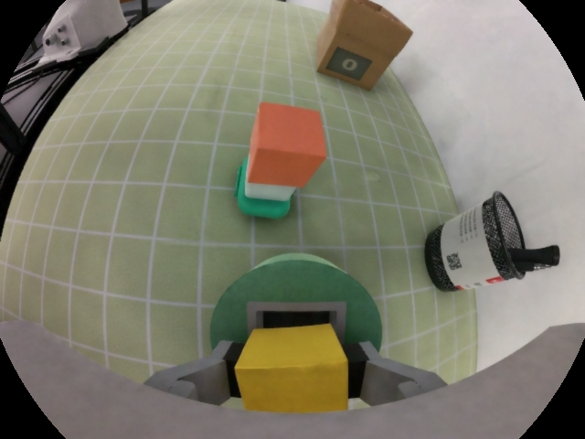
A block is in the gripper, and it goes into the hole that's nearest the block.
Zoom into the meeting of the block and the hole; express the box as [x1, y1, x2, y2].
[210, 279, 370, 439]
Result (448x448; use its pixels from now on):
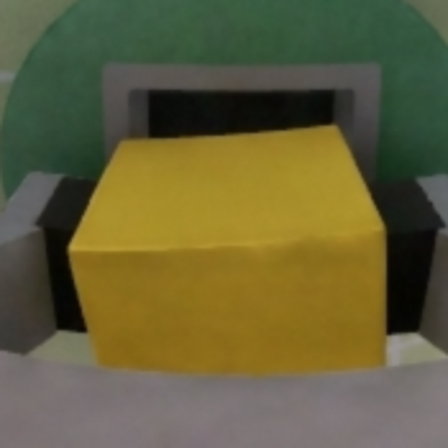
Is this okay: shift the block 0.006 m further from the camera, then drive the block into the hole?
No. That move goes the wrong way. Roll the block 5.5 deg clockwise, as seen from its tail end. Shift the block 0.006 m nearer to the camera. Then guide it straight in.
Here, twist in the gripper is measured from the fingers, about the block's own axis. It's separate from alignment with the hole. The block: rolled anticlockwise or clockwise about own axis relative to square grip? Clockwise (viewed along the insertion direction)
anticlockwise
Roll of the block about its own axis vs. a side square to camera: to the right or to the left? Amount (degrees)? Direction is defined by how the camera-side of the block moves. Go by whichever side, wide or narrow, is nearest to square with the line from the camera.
left, 6.0 deg
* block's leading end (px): (237, 226)
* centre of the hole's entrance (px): (240, 191)
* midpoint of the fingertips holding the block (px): (238, 221)
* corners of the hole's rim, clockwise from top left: (126, 87), (356, 88), (343, 274), (135, 273)
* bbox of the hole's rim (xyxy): [126, 87, 356, 274]
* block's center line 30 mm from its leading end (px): (234, 345)
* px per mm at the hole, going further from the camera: 5.2
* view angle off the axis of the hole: 28.7 deg
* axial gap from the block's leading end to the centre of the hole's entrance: 0.001 m
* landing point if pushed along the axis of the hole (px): (237, 224)
